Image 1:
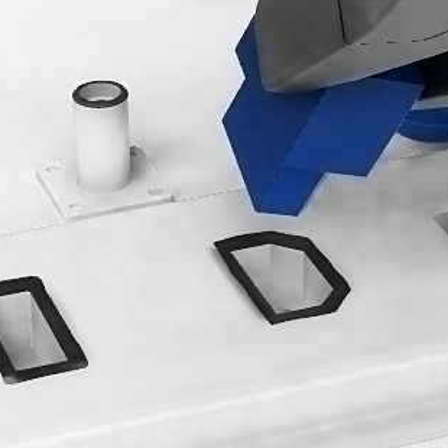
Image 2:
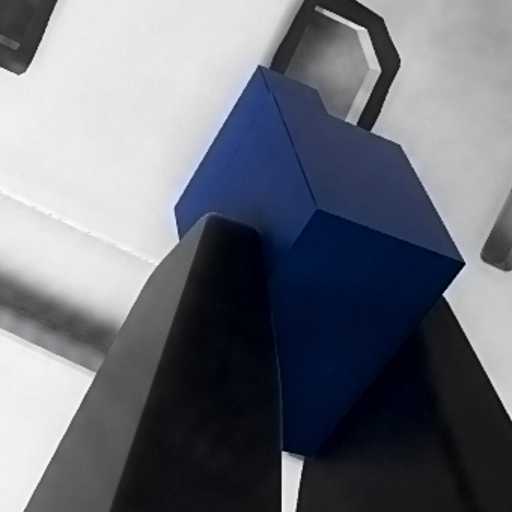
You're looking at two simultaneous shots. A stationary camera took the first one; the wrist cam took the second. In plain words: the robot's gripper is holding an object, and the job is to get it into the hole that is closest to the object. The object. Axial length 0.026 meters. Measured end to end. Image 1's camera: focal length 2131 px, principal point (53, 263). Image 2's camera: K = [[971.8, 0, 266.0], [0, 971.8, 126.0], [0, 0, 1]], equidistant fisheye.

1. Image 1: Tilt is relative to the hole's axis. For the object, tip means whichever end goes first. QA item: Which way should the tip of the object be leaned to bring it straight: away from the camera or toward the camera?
The tip should be leaned 11° toward the camera.

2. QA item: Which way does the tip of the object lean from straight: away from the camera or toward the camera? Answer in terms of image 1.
The tip leans 11° away from the camera.

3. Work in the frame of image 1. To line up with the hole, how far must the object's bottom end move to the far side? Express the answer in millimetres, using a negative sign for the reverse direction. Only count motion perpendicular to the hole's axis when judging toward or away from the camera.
+8.6

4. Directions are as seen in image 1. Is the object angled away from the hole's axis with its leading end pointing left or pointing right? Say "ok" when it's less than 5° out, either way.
left

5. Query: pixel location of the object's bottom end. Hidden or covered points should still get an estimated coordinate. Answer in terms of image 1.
(265, 168)

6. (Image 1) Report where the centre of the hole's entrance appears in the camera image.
(285, 272)

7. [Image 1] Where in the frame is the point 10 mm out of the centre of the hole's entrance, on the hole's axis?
(286, 209)

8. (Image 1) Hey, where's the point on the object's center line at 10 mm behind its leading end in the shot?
(299, 112)

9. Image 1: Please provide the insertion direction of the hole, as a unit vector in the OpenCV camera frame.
[0.05, 0.85, 0.52]

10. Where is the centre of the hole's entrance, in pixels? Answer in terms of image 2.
(321, 97)

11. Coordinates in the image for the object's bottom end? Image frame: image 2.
(253, 154)

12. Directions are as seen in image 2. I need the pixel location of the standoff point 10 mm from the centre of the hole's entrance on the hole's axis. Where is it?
(330, 103)

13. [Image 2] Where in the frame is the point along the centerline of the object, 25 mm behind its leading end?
(312, 341)

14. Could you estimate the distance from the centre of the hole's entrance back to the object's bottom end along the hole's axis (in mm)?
21.0 mm

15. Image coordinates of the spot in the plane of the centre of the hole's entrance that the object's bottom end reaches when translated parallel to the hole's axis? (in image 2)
(250, 132)

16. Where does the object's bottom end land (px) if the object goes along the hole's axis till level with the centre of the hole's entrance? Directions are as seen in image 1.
(265, 306)

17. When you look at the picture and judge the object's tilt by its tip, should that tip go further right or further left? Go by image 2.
The tip should go further right.

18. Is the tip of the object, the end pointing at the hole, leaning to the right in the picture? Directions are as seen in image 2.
No

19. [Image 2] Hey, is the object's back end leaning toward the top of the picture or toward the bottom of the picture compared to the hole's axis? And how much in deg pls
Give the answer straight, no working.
down, 25°

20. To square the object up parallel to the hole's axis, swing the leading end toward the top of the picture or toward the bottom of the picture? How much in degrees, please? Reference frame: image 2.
down, 25°

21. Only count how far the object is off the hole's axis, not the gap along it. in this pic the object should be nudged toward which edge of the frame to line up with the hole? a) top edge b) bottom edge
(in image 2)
a

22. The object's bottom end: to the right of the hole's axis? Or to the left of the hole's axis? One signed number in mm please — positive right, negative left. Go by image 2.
-8.1
